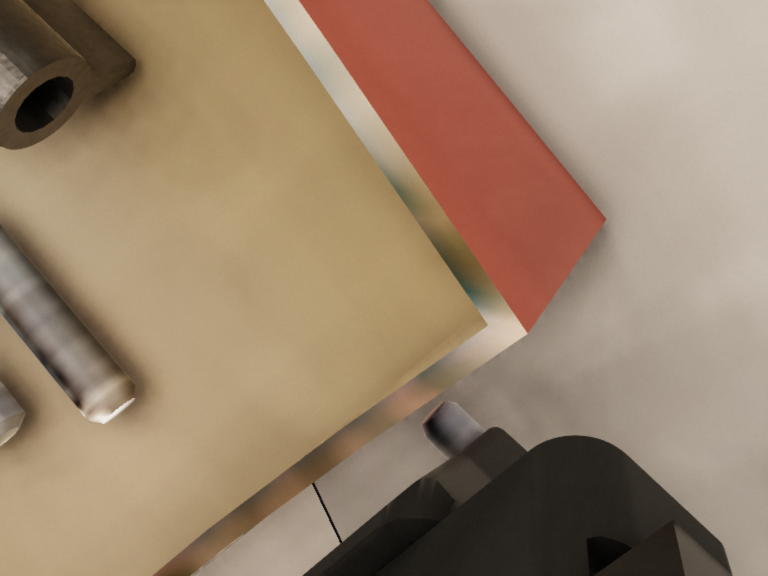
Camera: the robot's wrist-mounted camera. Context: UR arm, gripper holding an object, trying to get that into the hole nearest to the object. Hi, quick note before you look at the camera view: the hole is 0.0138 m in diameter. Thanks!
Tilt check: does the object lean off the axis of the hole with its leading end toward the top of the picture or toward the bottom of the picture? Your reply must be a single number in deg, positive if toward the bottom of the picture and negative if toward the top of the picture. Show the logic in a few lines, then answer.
Leading end at [433, 412]
10 mm back along its center line: [472, 450]
If it were straight, that would be at [473, 451]
The difference has a component of 0.4 px toward the bottom of the picture
At about 5.55 px/mm, that's 0.4 / 5.55 = 0.1 mm
Its tail end leans asin(0.1 / 10) = 1° that way, so its leading end points toward the top of the picture
=> -1

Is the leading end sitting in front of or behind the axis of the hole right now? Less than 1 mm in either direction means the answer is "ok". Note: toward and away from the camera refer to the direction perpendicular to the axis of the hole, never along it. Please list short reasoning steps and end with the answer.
Leading end at [433, 412], hole at [44, 104]
Gap along the axis ≈ 93.8 mm
Pushed straight in, it lands at [72, 69]
Its miss has a component of 5.6 px toward the viewer
Scale that way ≈ 2.59 px/mm
Offset = 5.6 / 2.59 = 2.2 mm
=> in front

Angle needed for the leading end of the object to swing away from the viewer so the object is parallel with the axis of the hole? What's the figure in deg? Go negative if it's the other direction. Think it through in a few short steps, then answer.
If it were straight, the object would be seen about 92° from end-on
It's seen about 100° from end-on
Its tail end leans 100 - 92 = 8° away from the viewer, so its leading end points toward the viewer
=> 8

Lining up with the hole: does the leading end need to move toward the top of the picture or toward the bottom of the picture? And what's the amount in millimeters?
down, 8.4 mm

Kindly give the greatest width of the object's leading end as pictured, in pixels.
43 px

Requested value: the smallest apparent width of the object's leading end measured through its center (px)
7 px

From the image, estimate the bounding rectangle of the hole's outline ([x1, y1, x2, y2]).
[15, 76, 73, 132]

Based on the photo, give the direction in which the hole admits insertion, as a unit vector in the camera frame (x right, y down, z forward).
[-0.73, -0.68, 0.09]

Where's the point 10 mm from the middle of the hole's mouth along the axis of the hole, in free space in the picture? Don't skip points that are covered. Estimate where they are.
[81, 139]

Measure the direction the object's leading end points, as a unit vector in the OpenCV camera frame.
[-0.72, -0.70, -0.03]

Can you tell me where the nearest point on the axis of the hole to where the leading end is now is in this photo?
[401, 446]

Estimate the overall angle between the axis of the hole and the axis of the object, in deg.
7°
